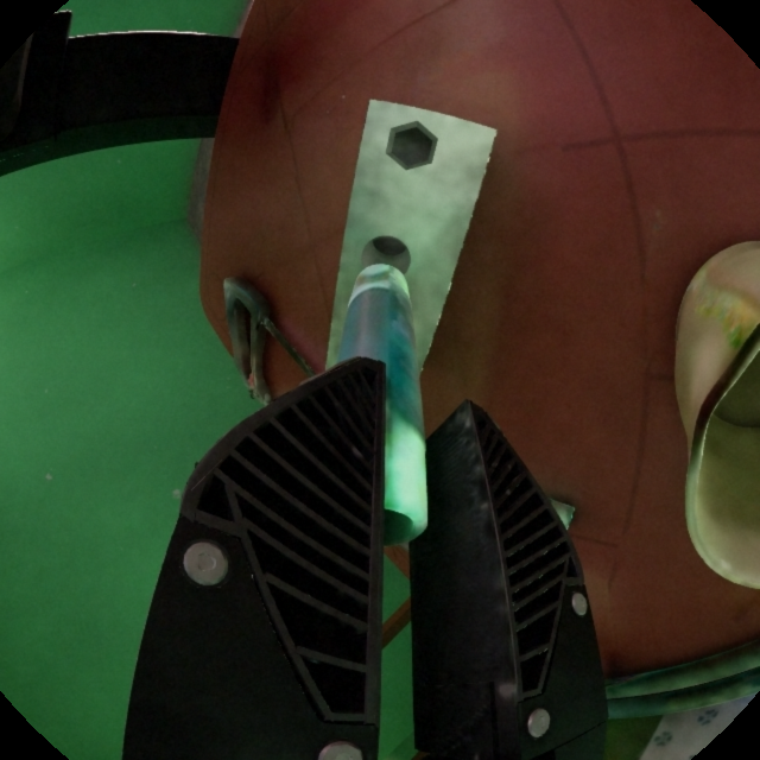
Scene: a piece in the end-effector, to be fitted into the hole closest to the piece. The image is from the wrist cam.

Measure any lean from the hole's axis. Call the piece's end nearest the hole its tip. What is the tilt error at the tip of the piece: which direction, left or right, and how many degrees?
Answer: Left, 4°
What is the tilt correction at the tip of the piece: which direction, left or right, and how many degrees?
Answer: Right, 4°
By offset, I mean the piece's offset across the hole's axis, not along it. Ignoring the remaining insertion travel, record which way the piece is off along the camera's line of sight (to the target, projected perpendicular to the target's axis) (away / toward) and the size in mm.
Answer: Away, 2.3 mm
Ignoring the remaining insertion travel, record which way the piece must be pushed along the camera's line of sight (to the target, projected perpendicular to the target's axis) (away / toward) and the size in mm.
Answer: Toward, 2.3 mm
